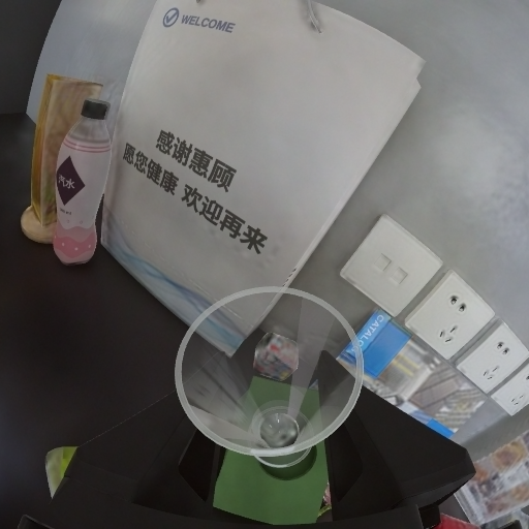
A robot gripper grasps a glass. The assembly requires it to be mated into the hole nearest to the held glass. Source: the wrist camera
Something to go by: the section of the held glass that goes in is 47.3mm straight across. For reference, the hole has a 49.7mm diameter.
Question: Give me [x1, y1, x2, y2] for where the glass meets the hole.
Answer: [220, 340, 400, 520]
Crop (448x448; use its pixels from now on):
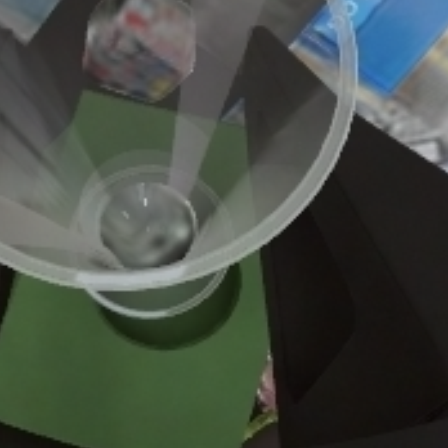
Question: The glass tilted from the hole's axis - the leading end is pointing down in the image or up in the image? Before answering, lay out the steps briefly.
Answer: Leading end at [150, 241]
50 mm back along its center line: [145, 210]
If it were straight, that would be at [149, 227]
The difference has a component of 16.3 px up in the image
At about 4.32 px/mm, that's 16.3 / 4.32 = 3.8 mm
Its back end leans asin(3.8 / 50) = 4° that way, so its leading end points down in the image
Answer: down
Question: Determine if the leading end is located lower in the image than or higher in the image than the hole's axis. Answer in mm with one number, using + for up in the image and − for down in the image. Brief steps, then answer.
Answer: Leading end at [150, 241], hole at [166, 281]
Gap along the axis ≈ 33.7 mm
Pushed straight in, it lands at [150, 247]
Its miss has a component of 34.7 px up in the image
Scale that way ≈ 2.79 px/mm
Offset = 34.7 / 2.79 = 12.4 mm
Answer: +12.4
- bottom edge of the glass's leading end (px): [151, 318]
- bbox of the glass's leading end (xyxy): [68, 166, 233, 318]
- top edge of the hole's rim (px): [164, 212]
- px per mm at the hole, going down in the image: 2.8
